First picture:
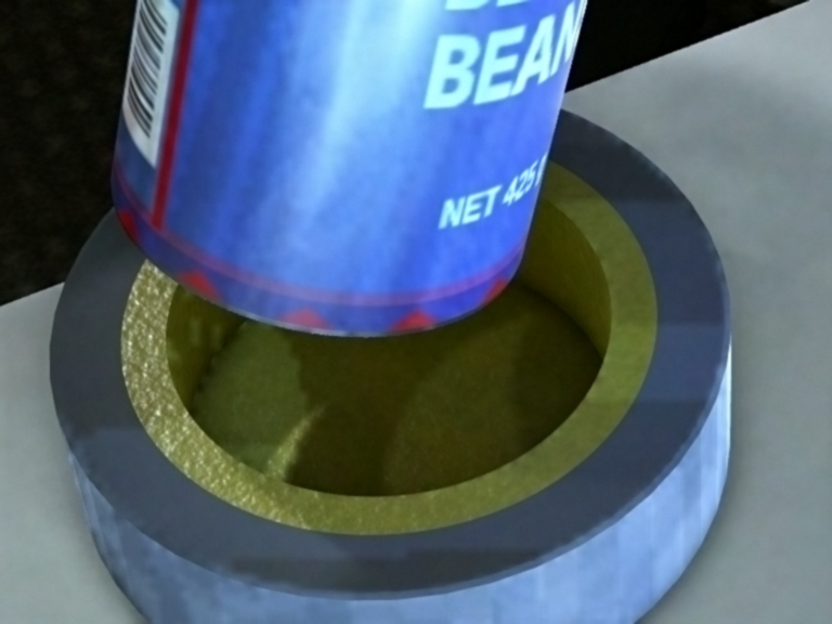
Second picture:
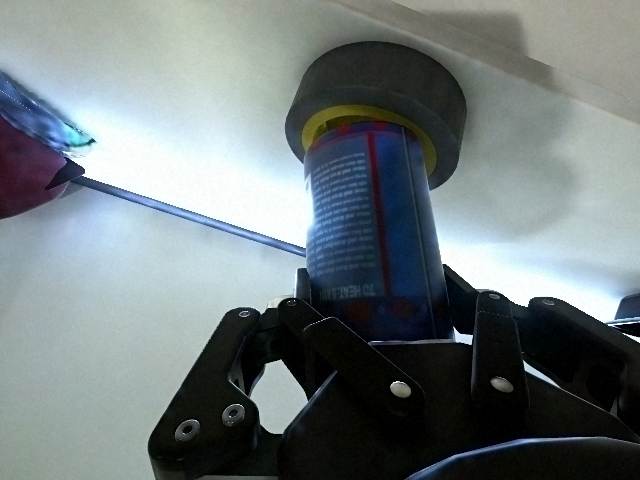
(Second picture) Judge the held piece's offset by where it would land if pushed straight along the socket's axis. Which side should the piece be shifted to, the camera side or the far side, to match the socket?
The far side, 16.9 mm.
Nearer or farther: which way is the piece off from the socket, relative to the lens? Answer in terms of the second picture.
Nearer
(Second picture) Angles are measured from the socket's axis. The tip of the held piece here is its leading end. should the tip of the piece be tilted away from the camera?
no
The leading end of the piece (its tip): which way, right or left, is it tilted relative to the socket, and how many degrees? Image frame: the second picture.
Left, 19°
